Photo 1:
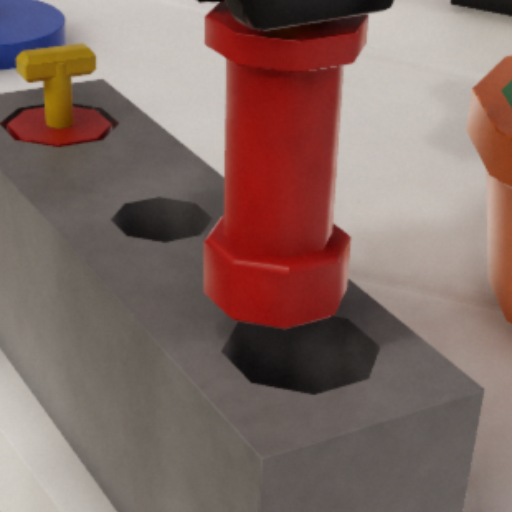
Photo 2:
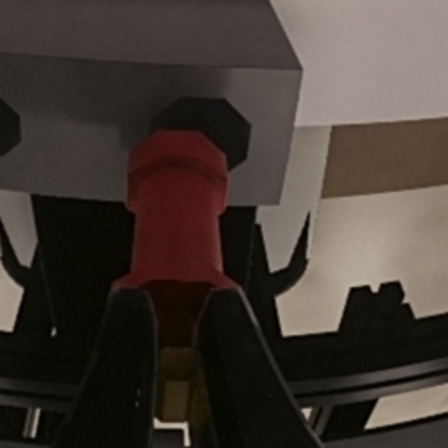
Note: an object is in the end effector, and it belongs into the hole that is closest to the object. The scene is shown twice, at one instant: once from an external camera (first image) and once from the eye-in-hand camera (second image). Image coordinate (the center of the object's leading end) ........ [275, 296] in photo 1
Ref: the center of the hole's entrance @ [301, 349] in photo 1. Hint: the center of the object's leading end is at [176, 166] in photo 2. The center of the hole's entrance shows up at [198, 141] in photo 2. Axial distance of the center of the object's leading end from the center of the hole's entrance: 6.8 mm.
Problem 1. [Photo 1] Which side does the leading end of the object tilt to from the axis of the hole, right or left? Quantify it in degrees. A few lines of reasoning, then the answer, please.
Leading end at [275, 296]
30 mm back along its center line: [284, 92]
If it were straight, that would be at [287, 92]
The difference has a component of 3.0 px left
At about 7.78 px/mm, that's 3.0 / 7.78 = 0.4 mm
Its tail end leans asin(0.4 / 30) = 1° that way, so its leading end points right
=> right, 1°

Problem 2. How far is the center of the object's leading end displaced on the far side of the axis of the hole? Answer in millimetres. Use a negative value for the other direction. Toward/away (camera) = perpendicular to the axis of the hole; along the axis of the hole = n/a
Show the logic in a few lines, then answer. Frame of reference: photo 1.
Photo 1: leading end at [275, 296], hole at [301, 349]
Photo 2: leading end at [176, 166], hole at [198, 141]
Let g be the gap along the axis, d the offset away from photo 1's camera, and s the offset to the right in photo 1
s ≈ -4.2 mm
In photo 1 it looks 7.3 mm out along the axis: 0.85 g + 0.53 d + 0.01 s = 7.3
In photo 2 it looks 4.8 mm out along the axis: 0.56 g - 0.54 d - 0.63 s = 4.8
Solving: g = 6.8 mm, d = 3.0 mm
=> 3.0

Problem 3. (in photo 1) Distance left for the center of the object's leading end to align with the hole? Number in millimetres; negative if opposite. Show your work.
Leading end at [275, 296], hole at [301, 349]
Gap along the axis ≈ 6.8 mm
Pushed straight in, it lands at [273, 336]
Its miss has a component of 28.8 px left
Scale that way ≈ 6.9 px/mm
Offset = 28.8 / 6.9 = 4.2 mm
=> -4.2
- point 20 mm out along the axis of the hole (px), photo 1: [310, 223]
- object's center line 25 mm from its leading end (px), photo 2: [176, 252]
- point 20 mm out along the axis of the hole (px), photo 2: [203, 200]
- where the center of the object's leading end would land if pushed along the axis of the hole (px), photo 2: [176, 148]
